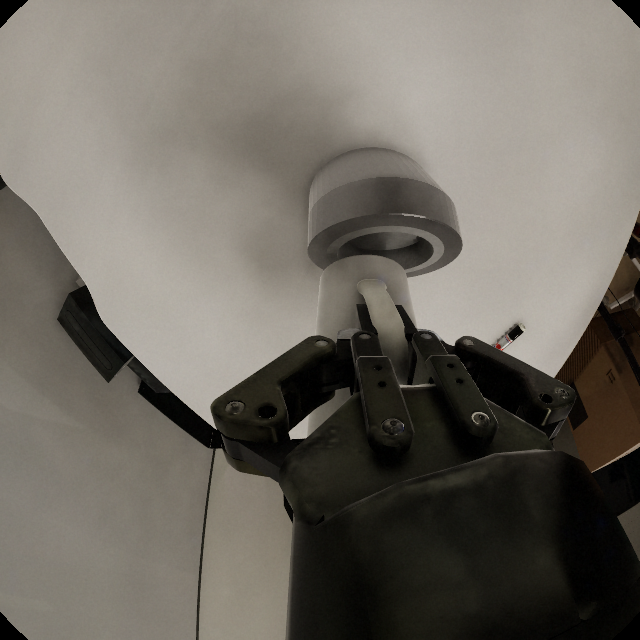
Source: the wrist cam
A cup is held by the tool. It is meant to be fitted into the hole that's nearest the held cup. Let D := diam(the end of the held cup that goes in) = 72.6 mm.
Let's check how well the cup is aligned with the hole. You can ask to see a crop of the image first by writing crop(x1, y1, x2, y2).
crop(250, 150, 460, 360)
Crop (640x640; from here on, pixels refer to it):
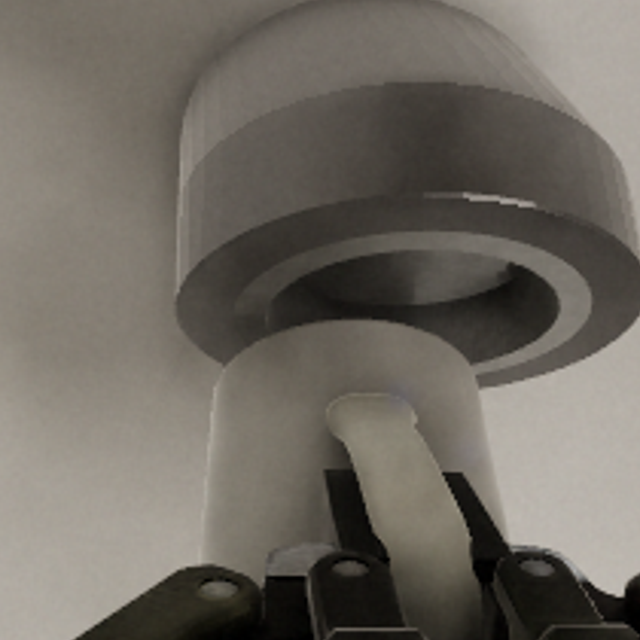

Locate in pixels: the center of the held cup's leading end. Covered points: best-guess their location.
(345,395)

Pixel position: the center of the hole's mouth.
(413,319)

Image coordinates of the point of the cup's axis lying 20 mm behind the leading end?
(349,462)

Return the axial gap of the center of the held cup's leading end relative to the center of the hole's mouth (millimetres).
12.1 mm

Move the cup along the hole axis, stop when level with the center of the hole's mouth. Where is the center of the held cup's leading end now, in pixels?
(343,353)

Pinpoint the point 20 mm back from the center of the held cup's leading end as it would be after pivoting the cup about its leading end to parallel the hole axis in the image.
(347,468)

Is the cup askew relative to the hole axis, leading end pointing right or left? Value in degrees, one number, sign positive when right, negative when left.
-2

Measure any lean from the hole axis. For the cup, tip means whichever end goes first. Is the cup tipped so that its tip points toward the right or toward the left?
Its tip points toward the left.

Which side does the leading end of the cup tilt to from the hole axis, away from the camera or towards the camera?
Away

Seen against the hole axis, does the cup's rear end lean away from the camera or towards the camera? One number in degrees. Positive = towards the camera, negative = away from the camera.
12

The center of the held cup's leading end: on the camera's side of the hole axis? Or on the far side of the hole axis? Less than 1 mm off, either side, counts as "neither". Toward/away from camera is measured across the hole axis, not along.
Far side

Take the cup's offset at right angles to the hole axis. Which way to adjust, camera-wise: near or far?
Near.
